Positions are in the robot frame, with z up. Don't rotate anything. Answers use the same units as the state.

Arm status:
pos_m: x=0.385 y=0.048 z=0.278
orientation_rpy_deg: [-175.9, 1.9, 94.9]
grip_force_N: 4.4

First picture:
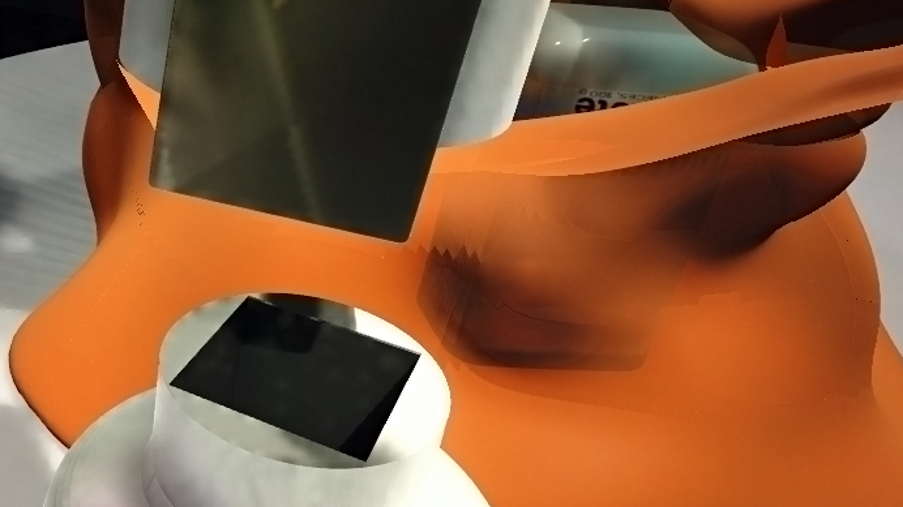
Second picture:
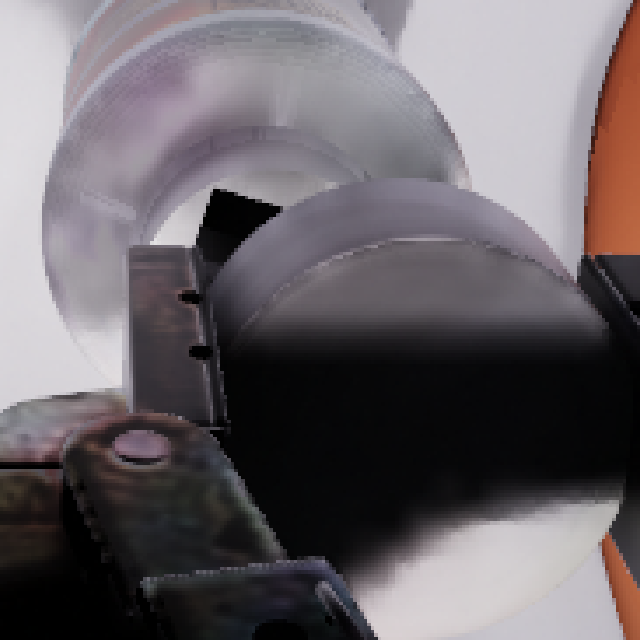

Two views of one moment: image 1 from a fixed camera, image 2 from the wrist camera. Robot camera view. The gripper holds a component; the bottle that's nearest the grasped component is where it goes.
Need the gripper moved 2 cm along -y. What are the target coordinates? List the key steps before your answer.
Now at x=0.385 y=0.048 z=0.278
Move by x=0.000 y=-0.020 z=0.000
x: 0.385 + 0.000 = 0.385
y: 0.048 - 0.020 = 0.028
z: 0.278 + 0.000 = 0.278
Answer: x=0.385 y=0.028 z=0.278
